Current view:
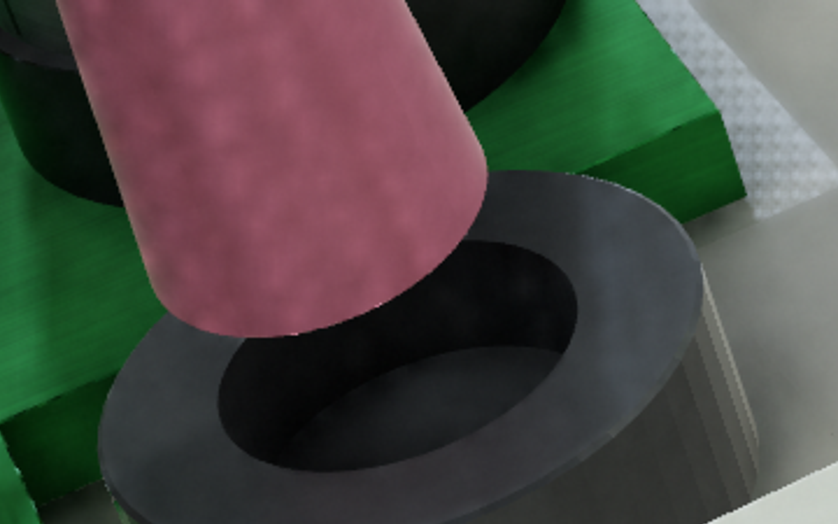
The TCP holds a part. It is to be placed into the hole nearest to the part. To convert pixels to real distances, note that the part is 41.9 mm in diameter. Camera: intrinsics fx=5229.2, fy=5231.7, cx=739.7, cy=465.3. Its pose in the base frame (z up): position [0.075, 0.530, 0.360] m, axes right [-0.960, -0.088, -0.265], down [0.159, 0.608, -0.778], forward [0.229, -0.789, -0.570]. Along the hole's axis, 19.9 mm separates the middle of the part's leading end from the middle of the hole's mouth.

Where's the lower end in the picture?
(317, 218)
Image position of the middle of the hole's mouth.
(396, 353)
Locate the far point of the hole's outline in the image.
(361, 261)
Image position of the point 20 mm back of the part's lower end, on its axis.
(261, 87)
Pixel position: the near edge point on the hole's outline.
(434, 450)
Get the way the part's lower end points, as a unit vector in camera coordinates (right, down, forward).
[0.27, 0.72, 0.64]
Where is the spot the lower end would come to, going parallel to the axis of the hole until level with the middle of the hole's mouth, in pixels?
(369, 351)
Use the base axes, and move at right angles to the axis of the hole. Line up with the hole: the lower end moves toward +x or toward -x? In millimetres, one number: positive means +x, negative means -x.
-4
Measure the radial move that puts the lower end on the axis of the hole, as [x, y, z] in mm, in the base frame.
[-3.7, 1.3, 0.0]
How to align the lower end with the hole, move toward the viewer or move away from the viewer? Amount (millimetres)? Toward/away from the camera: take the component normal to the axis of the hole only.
2 mm toward
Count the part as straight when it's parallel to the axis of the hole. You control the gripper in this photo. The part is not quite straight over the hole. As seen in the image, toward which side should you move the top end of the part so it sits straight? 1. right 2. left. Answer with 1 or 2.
1
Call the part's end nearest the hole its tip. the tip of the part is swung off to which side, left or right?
right
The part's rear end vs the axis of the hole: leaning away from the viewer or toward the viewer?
Toward
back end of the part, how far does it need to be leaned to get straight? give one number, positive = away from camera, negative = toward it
+5°
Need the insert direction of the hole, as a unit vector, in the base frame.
[0.00, 0.00, -1.00]
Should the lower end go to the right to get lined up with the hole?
Yes
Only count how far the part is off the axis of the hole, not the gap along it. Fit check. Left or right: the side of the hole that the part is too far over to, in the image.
Left
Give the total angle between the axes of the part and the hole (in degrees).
5
